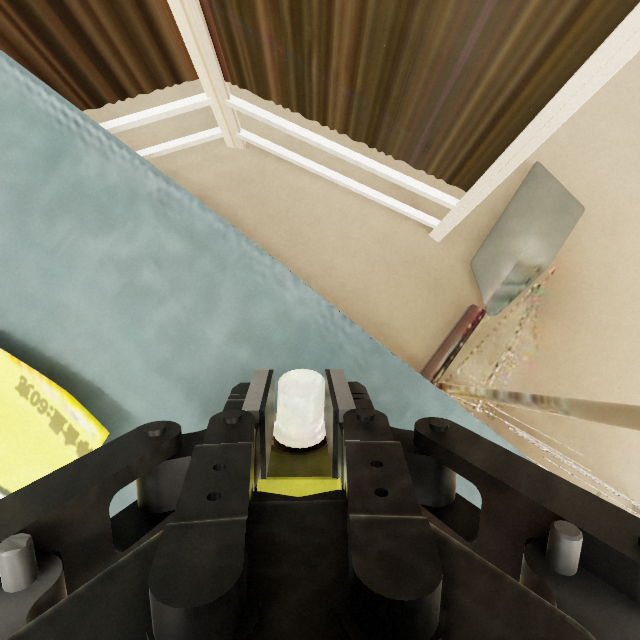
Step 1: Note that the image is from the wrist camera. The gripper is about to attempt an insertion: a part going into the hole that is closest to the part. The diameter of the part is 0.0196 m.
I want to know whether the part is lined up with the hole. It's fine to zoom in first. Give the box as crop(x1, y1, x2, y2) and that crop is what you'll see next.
crop(240, 350, 370, 480)
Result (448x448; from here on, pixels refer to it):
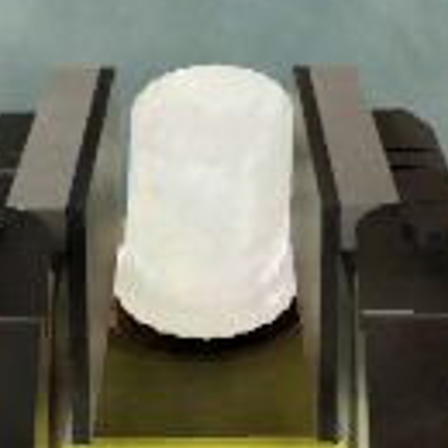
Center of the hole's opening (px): (208, 308)
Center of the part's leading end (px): (205, 285)
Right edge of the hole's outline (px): (305, 299)
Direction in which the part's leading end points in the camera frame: [-0.02, 0.94, 0.35]
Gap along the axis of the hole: 4 mm
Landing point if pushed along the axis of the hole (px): (208, 321)

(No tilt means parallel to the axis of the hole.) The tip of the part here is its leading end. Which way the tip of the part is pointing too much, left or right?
It points too much to the left.

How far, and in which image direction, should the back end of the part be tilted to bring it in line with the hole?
4° to the left

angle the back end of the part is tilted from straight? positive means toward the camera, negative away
+11°

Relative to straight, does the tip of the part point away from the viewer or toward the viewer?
away

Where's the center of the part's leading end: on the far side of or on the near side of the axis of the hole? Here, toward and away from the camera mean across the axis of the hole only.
Near side

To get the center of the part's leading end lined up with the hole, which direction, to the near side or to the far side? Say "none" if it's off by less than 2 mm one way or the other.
Far side
